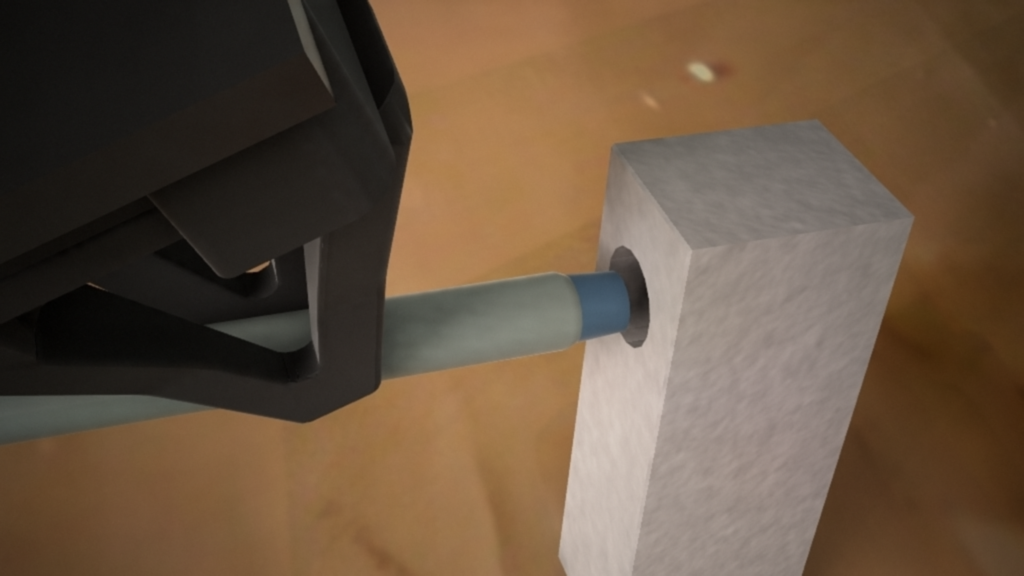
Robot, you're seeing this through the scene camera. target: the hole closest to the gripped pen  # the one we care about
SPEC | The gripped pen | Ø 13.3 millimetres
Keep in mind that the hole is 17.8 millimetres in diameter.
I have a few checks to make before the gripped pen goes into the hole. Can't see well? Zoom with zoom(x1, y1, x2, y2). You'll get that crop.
zoom(380, 160, 750, 530)
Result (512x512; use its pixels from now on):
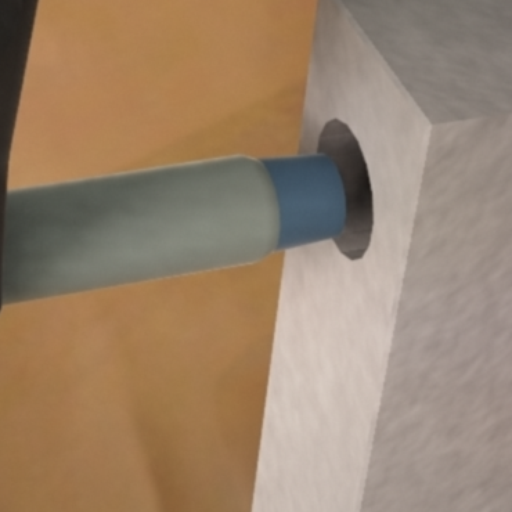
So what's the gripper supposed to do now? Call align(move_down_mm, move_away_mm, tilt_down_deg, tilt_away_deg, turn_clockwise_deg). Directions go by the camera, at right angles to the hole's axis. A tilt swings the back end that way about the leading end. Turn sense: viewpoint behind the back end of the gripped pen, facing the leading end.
align(-0.5, 0.3, 0, 2, 0)
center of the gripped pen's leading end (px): (327,195)
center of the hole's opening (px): (343,189)
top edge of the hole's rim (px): (332,118)
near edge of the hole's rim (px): (371,185)
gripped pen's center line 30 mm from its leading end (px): (98,232)
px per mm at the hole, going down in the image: 8.0
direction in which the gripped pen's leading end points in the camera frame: [0.94, -0.14, 0.32]
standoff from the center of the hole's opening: 0.24 cm
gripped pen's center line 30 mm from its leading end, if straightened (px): (96,232)
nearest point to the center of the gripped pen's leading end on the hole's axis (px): (326,192)
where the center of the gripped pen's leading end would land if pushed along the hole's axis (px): (345,193)
